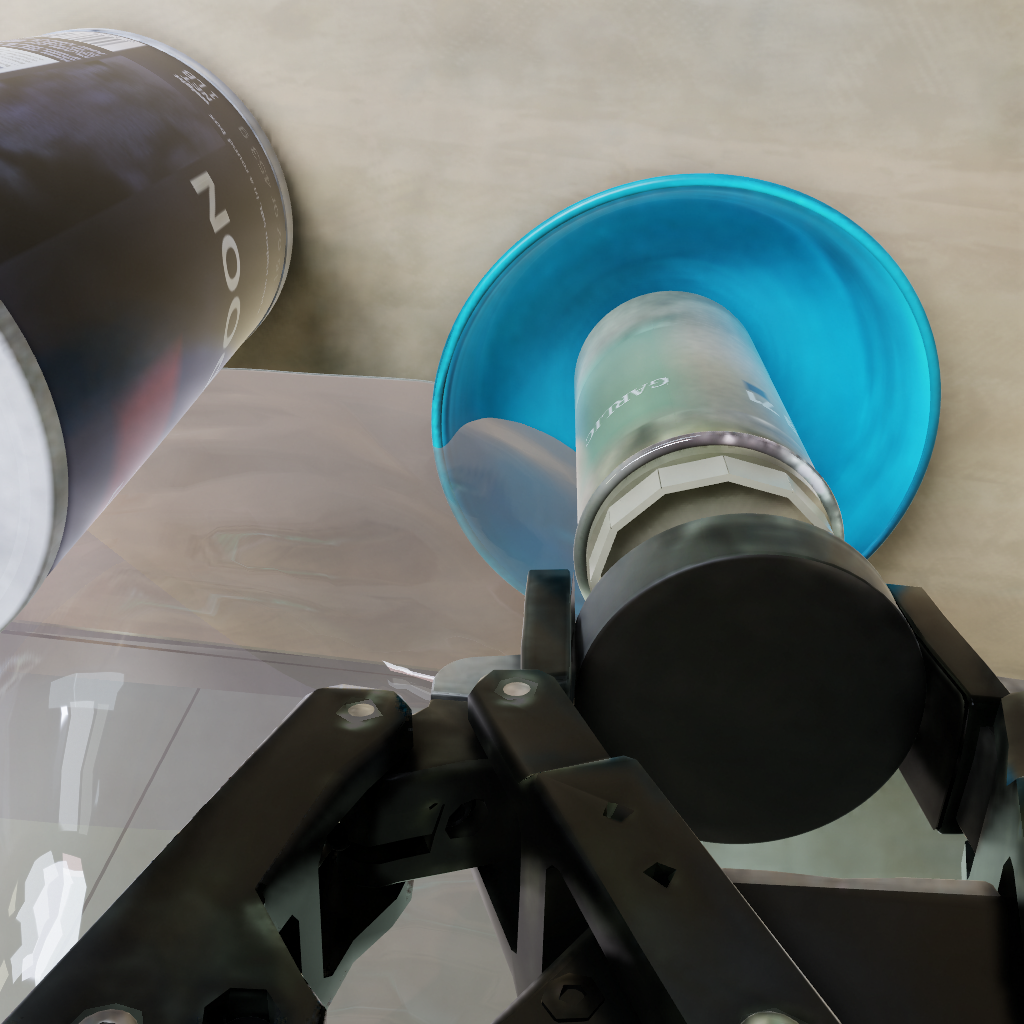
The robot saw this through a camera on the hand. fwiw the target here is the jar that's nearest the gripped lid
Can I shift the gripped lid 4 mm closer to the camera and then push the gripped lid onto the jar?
No. That move goes the wrong way. Tilt the gripped lid's rear end 4° farther from the camera, pivoting on its leading end. Move the gripped lid 4 mm farther from the camera. Then slide it straight on.
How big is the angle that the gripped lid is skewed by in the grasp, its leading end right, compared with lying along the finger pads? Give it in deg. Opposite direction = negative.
-1
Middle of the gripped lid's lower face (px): (733, 661)
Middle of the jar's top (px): (714, 585)
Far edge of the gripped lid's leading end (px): (764, 788)
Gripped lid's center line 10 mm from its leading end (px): (744, 700)
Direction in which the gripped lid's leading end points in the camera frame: [0.03, -0.41, 0.91]
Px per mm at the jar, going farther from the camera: 4.7
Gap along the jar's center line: 27 mm
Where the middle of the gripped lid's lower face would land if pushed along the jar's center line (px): (710, 567)
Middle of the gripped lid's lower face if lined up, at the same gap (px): (738, 681)
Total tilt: 4°
